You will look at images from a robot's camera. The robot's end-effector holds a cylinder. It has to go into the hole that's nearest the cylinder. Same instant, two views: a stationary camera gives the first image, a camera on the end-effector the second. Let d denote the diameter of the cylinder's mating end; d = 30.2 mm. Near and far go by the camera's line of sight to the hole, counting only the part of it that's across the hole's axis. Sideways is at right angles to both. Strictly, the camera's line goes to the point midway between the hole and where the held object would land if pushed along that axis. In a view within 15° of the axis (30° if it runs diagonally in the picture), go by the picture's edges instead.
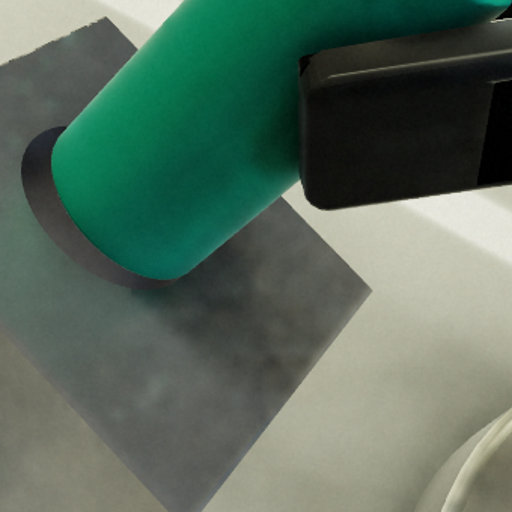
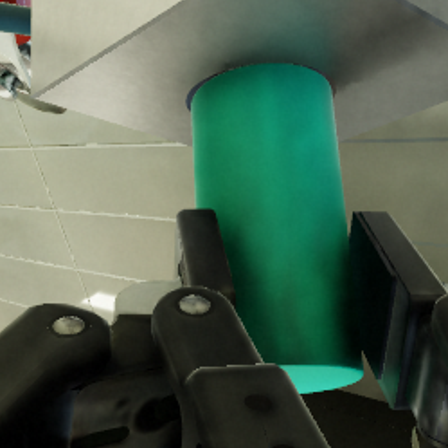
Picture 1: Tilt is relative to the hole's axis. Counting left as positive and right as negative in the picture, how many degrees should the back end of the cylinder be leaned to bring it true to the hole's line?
4°

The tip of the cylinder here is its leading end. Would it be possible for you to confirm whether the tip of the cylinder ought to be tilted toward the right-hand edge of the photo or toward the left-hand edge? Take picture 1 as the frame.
It ought to be tilted toward the right-hand edge.

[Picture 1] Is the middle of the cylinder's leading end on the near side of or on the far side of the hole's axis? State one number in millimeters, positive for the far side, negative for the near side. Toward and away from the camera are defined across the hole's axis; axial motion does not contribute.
2

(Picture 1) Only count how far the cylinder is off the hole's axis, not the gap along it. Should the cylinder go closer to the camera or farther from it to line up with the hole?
Closer

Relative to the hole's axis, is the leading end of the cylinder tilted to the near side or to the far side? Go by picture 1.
Near side

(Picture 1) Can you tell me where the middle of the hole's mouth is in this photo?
(110, 204)

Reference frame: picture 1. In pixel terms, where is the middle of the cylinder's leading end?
(125, 202)

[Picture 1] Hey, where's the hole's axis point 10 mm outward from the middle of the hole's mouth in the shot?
(144, 165)

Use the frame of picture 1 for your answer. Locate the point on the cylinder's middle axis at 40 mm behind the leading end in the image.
(303, 32)

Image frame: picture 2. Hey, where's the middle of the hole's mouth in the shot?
(260, 97)

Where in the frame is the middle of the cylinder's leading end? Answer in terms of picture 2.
(260, 98)

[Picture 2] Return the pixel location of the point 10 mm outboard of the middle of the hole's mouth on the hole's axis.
(263, 140)

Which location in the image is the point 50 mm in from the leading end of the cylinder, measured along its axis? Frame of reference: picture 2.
(280, 324)

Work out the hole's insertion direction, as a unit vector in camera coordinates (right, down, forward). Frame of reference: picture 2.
[-0.02, -0.96, 0.29]

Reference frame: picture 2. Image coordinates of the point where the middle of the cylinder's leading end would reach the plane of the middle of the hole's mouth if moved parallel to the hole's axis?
(259, 93)

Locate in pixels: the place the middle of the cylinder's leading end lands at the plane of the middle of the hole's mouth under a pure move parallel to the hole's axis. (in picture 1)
(121, 207)

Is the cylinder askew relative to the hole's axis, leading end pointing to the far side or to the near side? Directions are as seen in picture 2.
Far side
